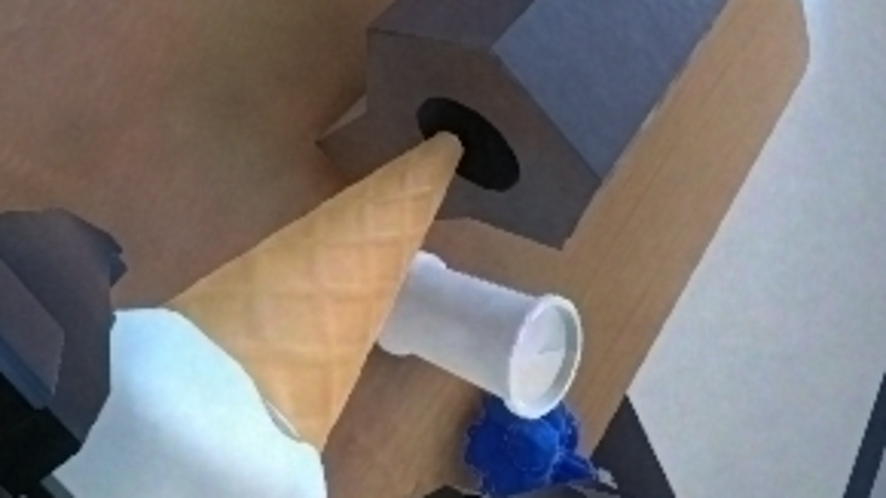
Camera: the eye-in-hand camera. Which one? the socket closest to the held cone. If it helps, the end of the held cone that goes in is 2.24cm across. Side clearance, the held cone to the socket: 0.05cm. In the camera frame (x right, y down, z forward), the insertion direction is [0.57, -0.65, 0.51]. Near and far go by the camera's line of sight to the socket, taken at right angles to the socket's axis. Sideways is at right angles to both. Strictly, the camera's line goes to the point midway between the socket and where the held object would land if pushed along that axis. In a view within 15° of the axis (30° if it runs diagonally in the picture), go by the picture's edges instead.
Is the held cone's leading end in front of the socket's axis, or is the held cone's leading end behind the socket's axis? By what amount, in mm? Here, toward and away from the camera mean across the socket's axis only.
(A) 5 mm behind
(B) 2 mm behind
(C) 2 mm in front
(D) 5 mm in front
D

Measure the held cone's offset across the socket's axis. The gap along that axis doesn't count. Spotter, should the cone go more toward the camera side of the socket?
No

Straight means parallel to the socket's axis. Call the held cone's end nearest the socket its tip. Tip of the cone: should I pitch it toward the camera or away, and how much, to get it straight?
Toward, 5°

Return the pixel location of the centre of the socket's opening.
(466, 145)

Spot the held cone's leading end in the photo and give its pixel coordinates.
(454, 139)

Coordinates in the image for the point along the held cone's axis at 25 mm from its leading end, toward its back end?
(364, 240)

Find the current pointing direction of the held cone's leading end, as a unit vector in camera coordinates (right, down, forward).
[0.54, -0.61, 0.58]

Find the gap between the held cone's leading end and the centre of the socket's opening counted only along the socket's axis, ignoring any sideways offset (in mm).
4 mm

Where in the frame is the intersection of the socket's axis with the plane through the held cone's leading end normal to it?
(455, 159)

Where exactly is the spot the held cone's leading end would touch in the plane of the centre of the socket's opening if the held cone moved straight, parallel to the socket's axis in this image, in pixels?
(466, 125)
